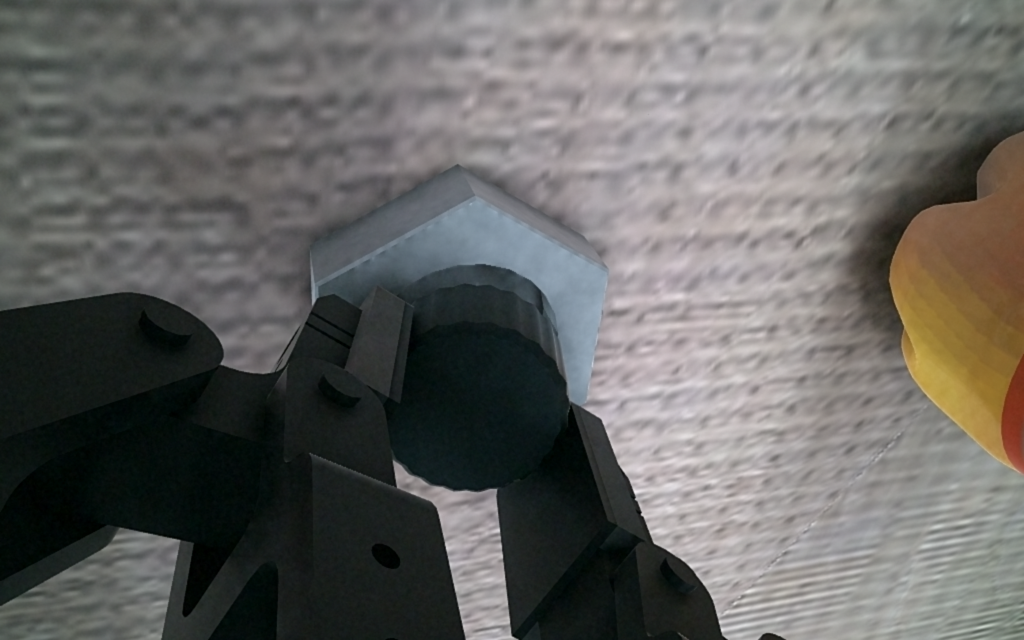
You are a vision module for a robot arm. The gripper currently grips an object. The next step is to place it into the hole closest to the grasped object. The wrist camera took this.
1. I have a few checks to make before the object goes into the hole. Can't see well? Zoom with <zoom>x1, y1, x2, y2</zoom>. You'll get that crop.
<zoom>290, 220, 640, 570</zoom>
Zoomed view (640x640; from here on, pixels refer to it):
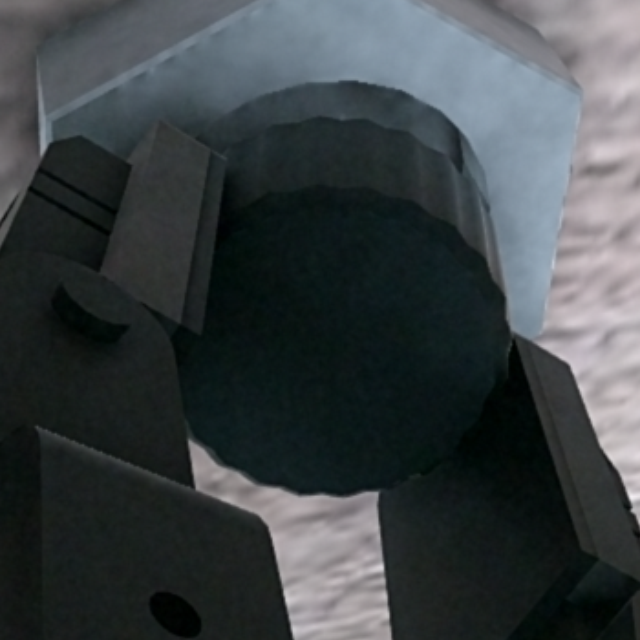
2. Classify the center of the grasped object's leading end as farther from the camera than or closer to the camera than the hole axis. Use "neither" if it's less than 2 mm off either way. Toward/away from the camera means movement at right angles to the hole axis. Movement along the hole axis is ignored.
neither
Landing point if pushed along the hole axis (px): [318, 234]
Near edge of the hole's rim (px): [263, 94]
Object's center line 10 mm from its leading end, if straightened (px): [357, 337]
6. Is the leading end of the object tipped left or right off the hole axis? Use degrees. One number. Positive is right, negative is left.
10
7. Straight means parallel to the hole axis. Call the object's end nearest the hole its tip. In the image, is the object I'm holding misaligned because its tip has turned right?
Yes
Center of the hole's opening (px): [319, 239]
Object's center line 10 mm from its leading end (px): [331, 326]
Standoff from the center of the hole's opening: 6 mm
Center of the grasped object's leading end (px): [332, 272]
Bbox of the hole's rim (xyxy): [140, 80, 490, 380]
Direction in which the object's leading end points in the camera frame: [-0.04, -0.42, 0.91]
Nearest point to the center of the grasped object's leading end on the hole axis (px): [333, 276]
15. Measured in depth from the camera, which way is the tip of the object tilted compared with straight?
Away from the camera
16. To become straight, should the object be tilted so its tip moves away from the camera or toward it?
It should be tilted so its tip moves toward the camera.
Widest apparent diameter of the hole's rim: 359 px
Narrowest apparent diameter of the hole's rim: 289 px
